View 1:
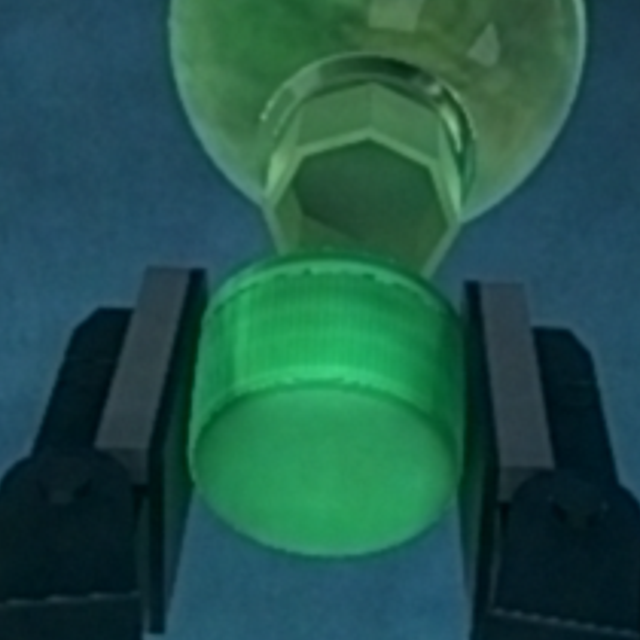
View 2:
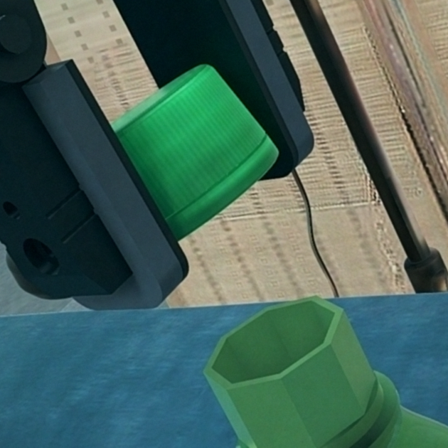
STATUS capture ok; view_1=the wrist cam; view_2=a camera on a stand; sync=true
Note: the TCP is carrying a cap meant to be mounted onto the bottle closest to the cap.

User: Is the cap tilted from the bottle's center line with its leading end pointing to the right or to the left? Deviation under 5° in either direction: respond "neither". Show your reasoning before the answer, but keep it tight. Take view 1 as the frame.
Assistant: Leading end at (332, 346)
10 mm back along its center line: (328, 413)
If it were straight, that would be at (328, 395)
The difference has a component of 2.0 px to the right
At about 9.17 px/mm, that's 2.0 / 9.17 = 0.2 mm
Its back end leans asin(0.2 / 10) = 1° that way, so its leading end points to the left
Answer: neither
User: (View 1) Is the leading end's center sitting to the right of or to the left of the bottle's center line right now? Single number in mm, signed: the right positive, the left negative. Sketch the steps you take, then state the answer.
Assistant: Leading end at (332, 346), bottle at (361, 217)
Gap along the axis ≈ 25.0 mm
Pushed straight on, it lands at (343, 241)
Its miss has a component of 15.7 px to the left
Scale that way ≈ 7.85 px/mm
Offset = 15.7 / 7.85 = 2.0 mm
Answer: -2.0
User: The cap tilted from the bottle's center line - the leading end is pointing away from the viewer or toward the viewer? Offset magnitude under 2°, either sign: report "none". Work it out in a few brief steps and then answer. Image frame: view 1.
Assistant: Leading end at (332, 346)
10 mm back along its center line: (328, 413)
If it were straight, that would be at (328, 395)
The difference has a component of 19.1 px away from the viewer
At about 7.82 px/mm, that's 19.1 / 7.82 = 2.4 mm
Its back end leans asin(2.4 / 10) = 14° that way, so its leading end points toward the viewer
Answer: Toward
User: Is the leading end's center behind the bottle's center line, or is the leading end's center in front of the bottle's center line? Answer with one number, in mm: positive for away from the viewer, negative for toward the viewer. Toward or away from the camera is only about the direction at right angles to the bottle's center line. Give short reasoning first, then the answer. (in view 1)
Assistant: View 1: leading end at (332, 346), bottle at (361, 217)
View 2: leading end at (201, 207), bottle at (273, 340)
Let g be the gap along the axis, d the offset away from view 1's camera, and s the offset to the right in view 1
s ≈ -2.0 mm
In view 1 it looks 14.8 mm out along the axis: 0.46 g + 0.89 d + 0.01 s = 14.8
In view 2 it looks 24.1 mm out along the axis: 0.89 g + 0.36 d - 0.28 s = 24.1
Solving: g = 24.9 mm, d = 3.8 mm
Answer: 3.8
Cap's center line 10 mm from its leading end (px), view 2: (164, 156)
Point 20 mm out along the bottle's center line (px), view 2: (222, 239)
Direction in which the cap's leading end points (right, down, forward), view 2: [0.56, 0.80, 0.22]
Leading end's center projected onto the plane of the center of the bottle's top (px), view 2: (264, 332)
